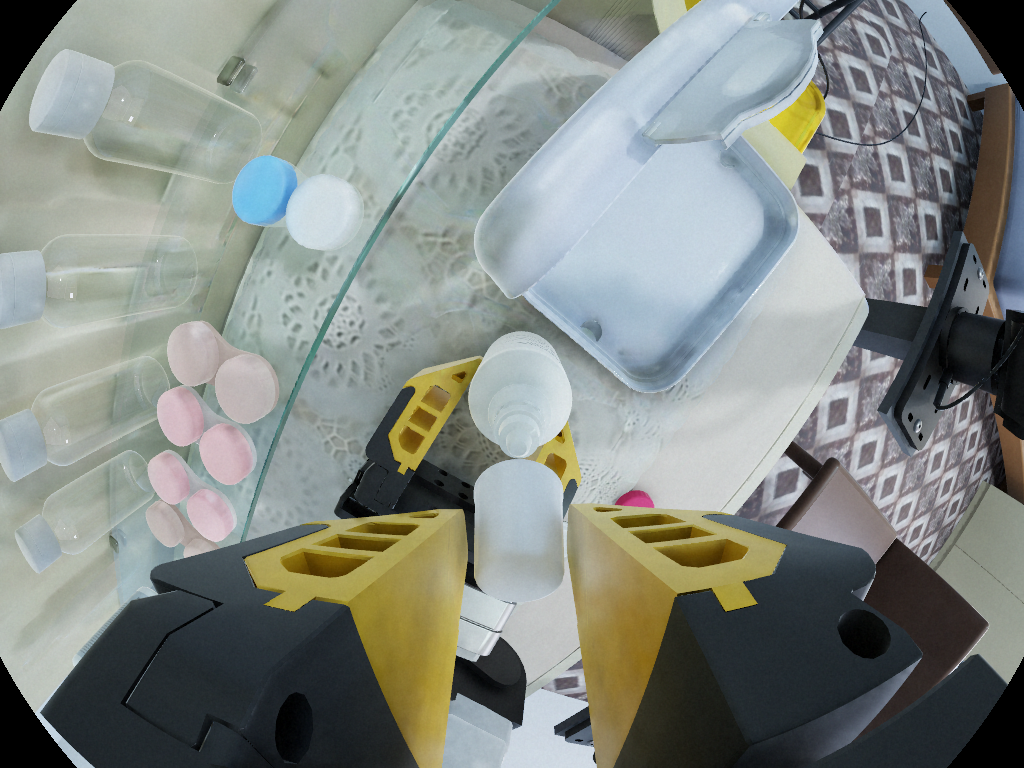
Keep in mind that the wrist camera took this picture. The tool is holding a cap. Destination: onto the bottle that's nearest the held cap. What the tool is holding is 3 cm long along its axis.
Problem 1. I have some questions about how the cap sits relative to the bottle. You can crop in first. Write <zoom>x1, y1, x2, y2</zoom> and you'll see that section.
<zoom>450, 420, 620, 590</zoom>
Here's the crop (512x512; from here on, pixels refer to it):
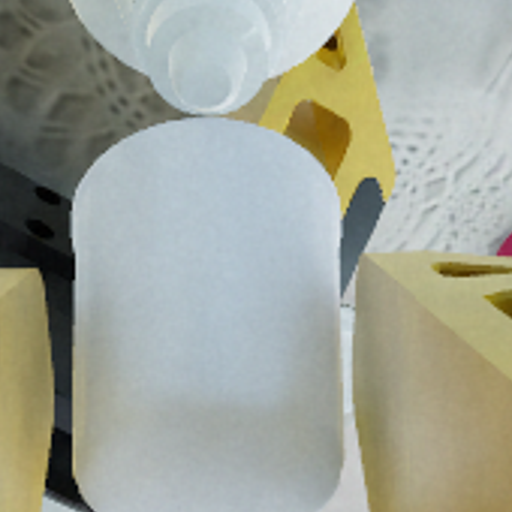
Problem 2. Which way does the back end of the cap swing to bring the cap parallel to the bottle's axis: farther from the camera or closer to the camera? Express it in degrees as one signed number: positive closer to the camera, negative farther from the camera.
11
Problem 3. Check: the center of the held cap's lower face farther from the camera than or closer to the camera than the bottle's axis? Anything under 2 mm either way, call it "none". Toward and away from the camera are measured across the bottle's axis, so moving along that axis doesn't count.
farther
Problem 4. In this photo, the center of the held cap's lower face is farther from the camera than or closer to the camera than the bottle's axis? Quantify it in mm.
7.5 mm farther
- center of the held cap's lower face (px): (206, 221)
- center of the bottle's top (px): (206, 85)
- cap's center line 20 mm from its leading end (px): (207, 383)
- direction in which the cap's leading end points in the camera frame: [0.01, -0.43, 0.90]
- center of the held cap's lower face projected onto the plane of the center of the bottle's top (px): (206, 152)
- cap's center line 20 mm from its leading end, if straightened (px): (205, 349)
